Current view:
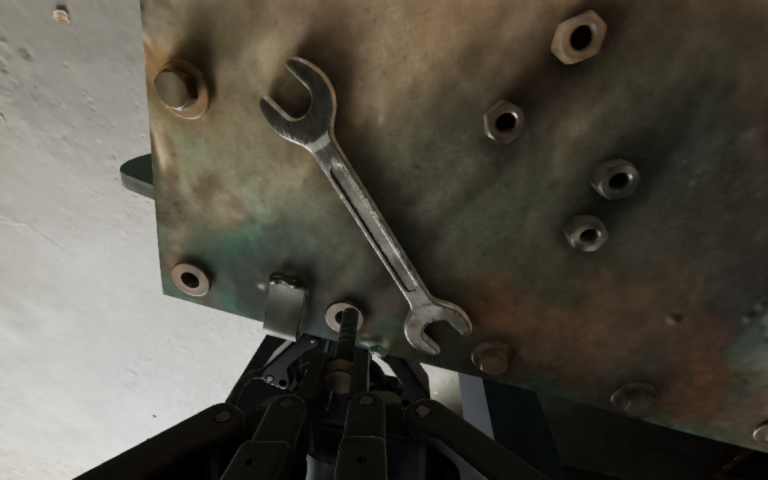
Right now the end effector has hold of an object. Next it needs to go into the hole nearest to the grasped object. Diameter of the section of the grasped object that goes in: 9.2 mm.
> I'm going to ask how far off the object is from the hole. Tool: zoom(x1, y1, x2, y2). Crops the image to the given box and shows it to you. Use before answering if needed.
zoom(300, 260, 400, 360)
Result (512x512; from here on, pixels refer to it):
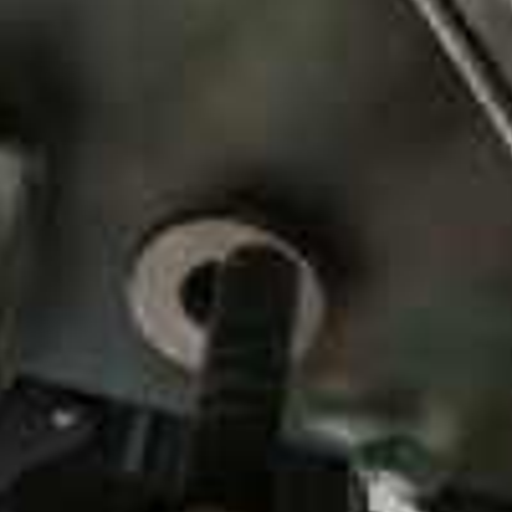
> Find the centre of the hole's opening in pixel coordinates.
[227, 299]
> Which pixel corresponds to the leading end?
[261, 271]
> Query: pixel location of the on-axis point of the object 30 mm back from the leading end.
[227, 480]
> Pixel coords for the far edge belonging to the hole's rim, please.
[216, 335]
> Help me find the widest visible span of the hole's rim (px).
98 px
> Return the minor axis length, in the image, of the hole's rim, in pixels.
75 px
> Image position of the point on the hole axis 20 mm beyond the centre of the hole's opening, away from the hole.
[185, 425]
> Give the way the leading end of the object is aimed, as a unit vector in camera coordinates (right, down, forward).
[0.02, -0.46, 0.89]
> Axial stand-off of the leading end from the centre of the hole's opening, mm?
2.7 mm
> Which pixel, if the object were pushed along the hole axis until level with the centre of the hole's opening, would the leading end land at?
[266, 256]
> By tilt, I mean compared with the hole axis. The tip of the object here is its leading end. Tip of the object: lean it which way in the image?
Right
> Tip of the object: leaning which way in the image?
Left
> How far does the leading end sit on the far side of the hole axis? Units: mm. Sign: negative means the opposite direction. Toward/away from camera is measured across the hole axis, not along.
-7.7
